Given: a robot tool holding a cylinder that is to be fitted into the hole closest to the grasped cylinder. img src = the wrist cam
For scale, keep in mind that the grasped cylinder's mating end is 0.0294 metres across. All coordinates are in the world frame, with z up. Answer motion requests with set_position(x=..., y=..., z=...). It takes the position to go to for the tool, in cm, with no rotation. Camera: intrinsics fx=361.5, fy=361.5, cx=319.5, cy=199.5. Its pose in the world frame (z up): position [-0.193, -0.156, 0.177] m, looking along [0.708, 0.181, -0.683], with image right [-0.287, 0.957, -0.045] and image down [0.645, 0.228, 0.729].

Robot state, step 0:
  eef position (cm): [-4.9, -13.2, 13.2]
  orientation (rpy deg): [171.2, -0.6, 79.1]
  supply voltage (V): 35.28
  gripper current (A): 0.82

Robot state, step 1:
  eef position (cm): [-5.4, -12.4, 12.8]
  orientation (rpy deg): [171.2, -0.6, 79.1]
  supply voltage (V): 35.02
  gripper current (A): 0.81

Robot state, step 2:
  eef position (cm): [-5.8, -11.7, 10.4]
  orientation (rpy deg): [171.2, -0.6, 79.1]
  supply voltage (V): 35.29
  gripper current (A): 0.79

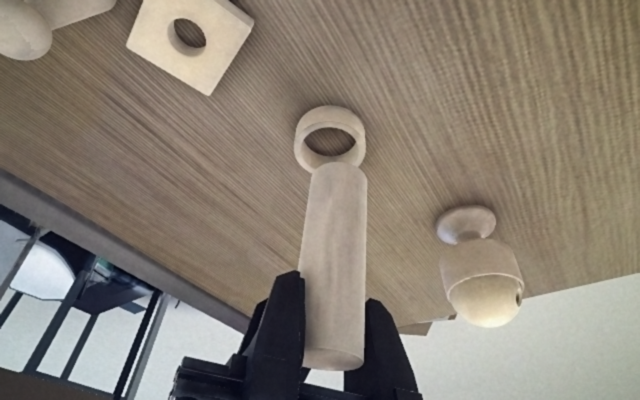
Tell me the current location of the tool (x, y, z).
[-5.8, -11.7, 10.4]
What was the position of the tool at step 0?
[-4.9, -13.2, 13.2]
